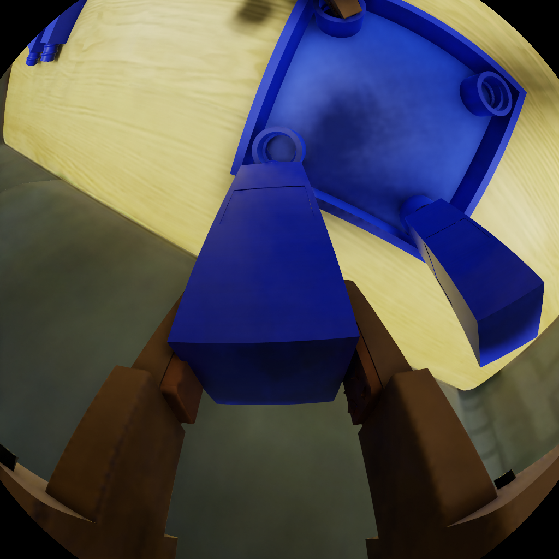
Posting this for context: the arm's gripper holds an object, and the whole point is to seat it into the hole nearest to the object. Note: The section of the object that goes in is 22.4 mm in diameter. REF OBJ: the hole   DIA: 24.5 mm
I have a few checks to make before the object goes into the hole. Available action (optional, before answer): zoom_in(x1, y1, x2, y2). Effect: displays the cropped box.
zoom_in(170, 60, 340, 230)
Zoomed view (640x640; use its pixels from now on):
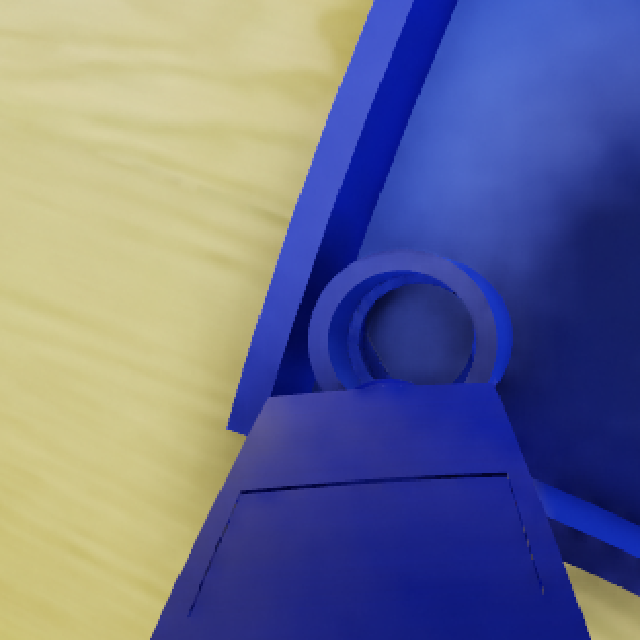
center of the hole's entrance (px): (400, 342)
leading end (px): (388, 436)
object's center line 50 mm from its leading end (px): (384, 565)
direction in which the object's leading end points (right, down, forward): [-0.01, -0.67, 0.74]
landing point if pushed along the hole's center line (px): (395, 432)
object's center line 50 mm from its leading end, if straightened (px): (288, 502)
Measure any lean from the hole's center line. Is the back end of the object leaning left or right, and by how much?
Right, 12°
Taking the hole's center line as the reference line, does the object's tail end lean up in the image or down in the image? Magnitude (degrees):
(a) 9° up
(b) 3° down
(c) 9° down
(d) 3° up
c
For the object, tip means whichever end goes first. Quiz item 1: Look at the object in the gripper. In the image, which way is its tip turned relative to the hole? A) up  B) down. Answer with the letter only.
A
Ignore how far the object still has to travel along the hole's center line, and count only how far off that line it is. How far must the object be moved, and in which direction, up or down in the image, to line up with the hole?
15 mm up
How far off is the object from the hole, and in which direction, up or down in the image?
15 mm down
